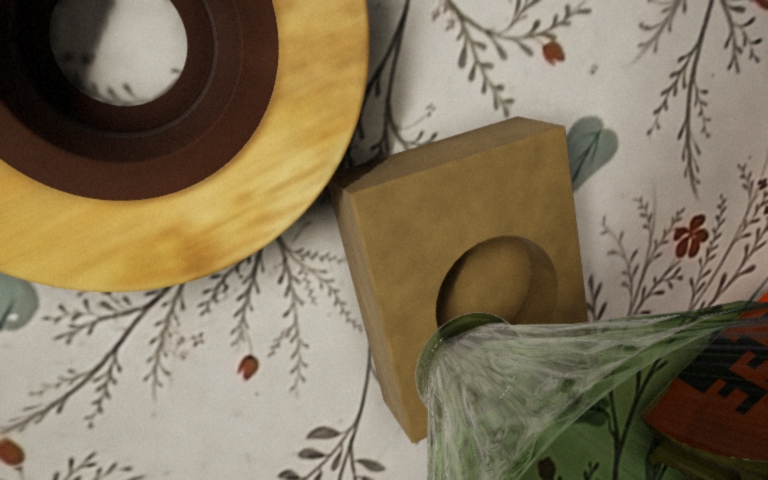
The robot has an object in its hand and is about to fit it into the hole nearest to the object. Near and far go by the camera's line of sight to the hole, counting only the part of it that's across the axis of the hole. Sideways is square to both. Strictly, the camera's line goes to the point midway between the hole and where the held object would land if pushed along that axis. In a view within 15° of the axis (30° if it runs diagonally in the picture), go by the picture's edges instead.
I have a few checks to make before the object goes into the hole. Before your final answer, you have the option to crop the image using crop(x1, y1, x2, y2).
crop(260, 60, 680, 480)
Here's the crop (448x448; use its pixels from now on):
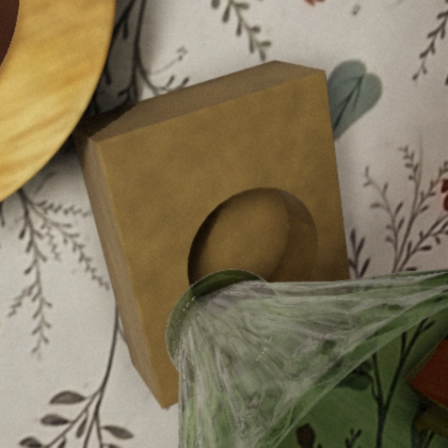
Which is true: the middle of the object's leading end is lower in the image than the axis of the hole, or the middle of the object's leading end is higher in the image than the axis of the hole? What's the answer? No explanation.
Lower
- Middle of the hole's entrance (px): x=254, y=257
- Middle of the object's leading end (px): x=222, y=326
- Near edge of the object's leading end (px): x=181, y=292
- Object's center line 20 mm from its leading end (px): x=263, y=367
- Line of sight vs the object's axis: 38 degrees
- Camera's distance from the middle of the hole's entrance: 17.5 cm
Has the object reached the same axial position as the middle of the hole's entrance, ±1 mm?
No
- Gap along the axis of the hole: 5.3 mm
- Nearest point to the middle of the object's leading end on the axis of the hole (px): x=265, y=265
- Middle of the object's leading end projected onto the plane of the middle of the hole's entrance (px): x=212, y=316
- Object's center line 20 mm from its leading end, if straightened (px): x=263, y=368
